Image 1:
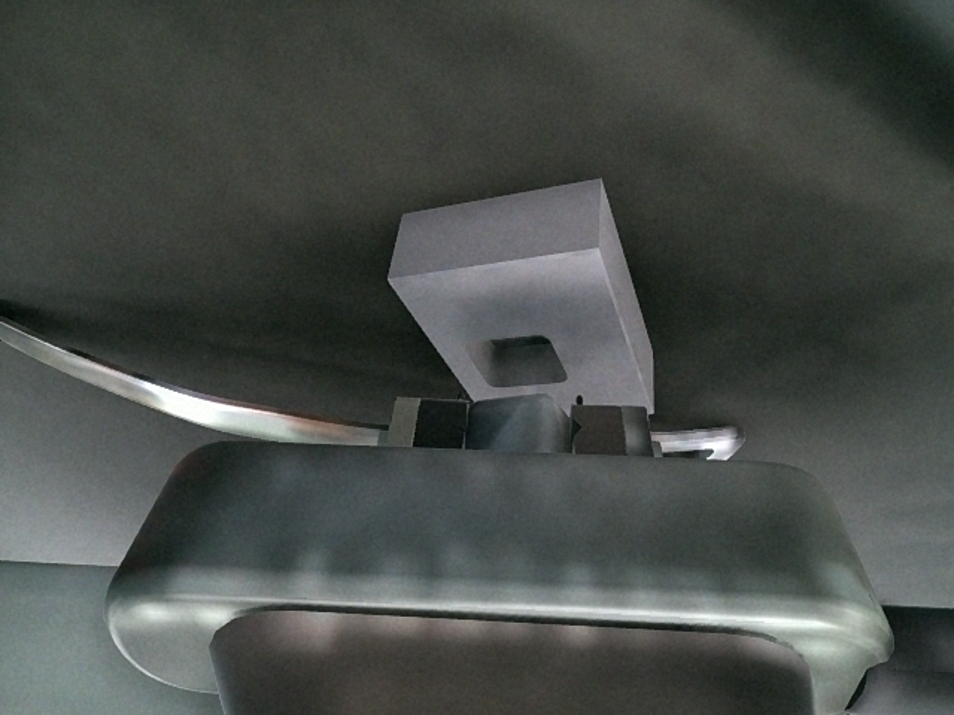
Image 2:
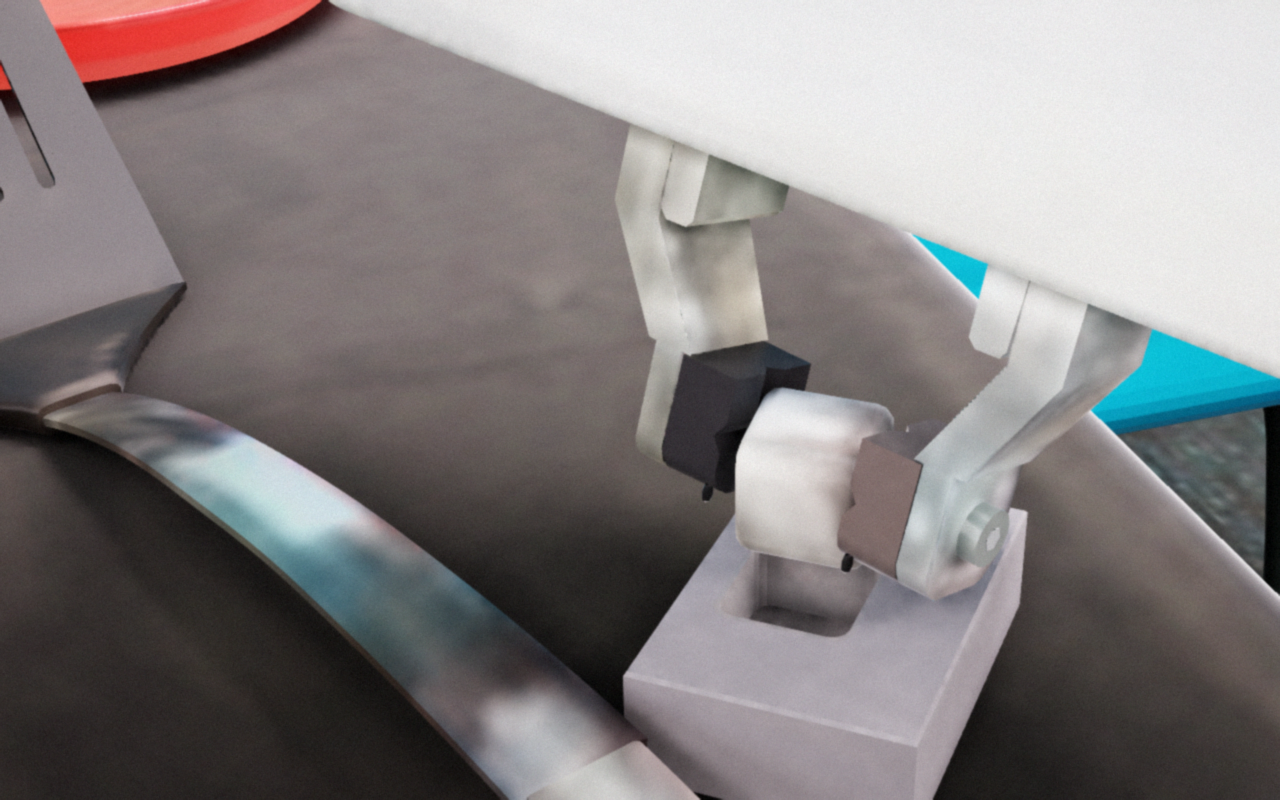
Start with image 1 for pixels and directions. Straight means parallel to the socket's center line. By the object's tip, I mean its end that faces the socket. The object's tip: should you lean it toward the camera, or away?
away
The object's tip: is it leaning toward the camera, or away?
toward
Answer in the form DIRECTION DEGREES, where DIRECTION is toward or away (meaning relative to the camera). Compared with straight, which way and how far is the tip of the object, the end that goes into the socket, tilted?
toward 4
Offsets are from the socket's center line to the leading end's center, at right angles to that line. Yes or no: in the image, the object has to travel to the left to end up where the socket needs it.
Yes
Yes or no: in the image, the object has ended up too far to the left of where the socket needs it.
No
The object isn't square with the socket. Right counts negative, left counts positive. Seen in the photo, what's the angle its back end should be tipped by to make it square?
3°
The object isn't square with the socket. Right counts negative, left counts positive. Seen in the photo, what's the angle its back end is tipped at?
-3°
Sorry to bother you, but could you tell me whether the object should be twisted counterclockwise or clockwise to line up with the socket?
Clockwise
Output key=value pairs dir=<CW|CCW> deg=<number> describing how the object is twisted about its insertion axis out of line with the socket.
dir=CCW deg=4
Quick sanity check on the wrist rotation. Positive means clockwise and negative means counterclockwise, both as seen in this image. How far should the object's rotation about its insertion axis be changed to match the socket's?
4°
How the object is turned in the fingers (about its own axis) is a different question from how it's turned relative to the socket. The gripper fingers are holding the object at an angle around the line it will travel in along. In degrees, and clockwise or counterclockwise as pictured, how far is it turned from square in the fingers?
22 degrees, counterclockwise
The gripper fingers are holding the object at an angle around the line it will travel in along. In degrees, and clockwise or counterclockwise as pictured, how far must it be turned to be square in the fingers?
22 degrees, clockwise
